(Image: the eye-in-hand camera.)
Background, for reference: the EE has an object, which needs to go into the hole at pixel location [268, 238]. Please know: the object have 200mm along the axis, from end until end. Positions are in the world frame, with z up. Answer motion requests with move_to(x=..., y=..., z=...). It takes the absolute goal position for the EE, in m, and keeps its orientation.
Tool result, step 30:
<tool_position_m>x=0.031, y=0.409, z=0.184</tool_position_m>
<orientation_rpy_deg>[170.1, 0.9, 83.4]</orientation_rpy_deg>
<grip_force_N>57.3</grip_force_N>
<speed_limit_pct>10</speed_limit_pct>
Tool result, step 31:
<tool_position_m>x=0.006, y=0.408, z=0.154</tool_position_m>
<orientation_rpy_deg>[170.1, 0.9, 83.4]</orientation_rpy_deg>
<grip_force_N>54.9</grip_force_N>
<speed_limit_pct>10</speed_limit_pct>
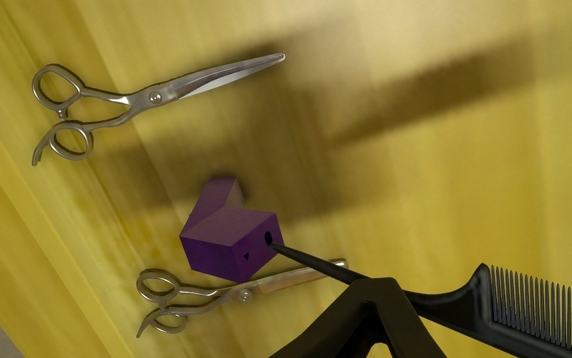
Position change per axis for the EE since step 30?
x=-0.025, y=-0.001, z=-0.030
